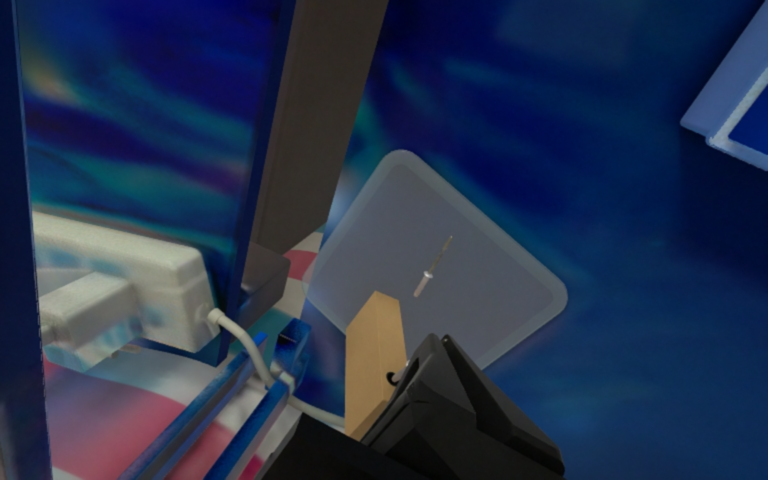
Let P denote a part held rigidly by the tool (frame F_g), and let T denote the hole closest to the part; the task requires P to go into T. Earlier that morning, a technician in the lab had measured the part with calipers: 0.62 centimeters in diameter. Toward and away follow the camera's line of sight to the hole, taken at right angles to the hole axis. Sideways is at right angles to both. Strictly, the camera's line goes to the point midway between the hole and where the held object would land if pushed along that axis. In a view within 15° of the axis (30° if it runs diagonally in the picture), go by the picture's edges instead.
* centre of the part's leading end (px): (393, 379)
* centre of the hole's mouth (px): (393, 379)
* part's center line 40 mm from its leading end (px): (438, 346)
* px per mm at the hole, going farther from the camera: 1.3
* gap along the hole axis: 2.3 mm
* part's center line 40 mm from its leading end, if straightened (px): (439, 330)
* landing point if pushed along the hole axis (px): (391, 382)

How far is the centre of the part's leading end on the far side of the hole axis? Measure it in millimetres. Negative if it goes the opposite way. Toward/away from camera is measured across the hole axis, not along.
-3.1

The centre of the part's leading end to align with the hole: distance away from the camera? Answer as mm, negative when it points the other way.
3.1

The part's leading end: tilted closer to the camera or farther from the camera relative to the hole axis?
farther

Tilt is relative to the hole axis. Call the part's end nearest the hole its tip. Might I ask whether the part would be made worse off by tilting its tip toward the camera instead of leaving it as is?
No
